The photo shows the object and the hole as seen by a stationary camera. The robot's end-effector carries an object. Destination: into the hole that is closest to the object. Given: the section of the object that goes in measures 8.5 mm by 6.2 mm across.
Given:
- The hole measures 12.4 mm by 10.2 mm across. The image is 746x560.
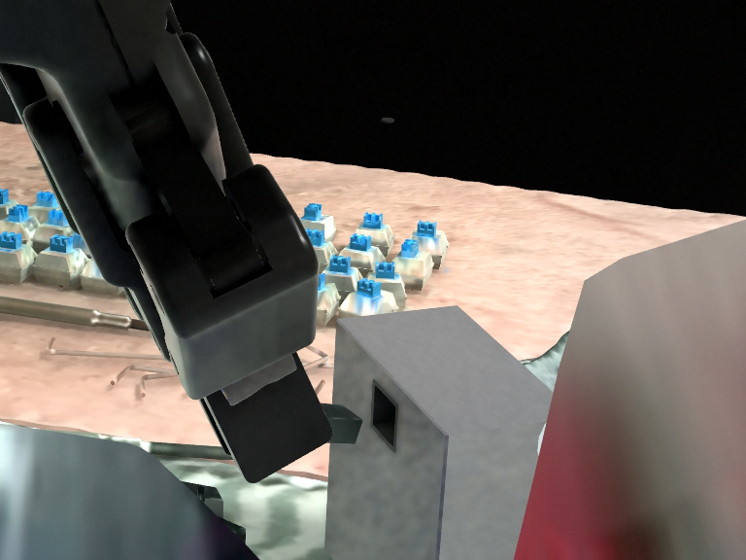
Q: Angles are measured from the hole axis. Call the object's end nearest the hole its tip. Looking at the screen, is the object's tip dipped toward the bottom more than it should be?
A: Yes
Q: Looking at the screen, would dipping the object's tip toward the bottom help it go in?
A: No
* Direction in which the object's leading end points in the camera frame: [0.87, 0.12, 0.47]
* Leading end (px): (356, 427)
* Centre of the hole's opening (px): (384, 415)
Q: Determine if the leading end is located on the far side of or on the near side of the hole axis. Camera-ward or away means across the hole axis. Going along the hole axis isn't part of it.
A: Near side
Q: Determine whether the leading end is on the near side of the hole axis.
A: Yes
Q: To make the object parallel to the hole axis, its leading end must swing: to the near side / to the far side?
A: Near side
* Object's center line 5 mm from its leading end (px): (336, 425)
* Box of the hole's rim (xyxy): [372, 384, 396, 447]
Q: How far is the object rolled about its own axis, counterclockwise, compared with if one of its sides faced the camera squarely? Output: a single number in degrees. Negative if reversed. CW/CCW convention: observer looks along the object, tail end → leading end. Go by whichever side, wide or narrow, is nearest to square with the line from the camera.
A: -27
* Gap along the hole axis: 8.4 mm
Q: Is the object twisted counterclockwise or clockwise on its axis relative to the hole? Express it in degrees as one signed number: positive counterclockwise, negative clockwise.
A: -4
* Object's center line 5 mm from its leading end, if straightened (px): (335, 430)
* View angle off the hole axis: 68°
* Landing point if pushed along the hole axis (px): (390, 422)
